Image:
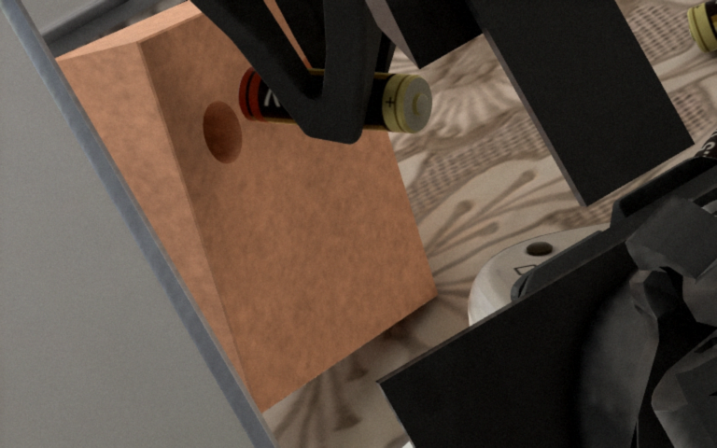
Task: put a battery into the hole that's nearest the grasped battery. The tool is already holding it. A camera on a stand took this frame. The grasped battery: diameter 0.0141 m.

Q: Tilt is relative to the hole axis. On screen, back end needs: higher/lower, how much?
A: Higher, 14°

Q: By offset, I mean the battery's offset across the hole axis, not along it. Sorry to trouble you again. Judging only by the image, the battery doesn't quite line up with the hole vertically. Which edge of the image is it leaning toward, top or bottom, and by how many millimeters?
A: Top, 7.9 mm

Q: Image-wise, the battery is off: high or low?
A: High
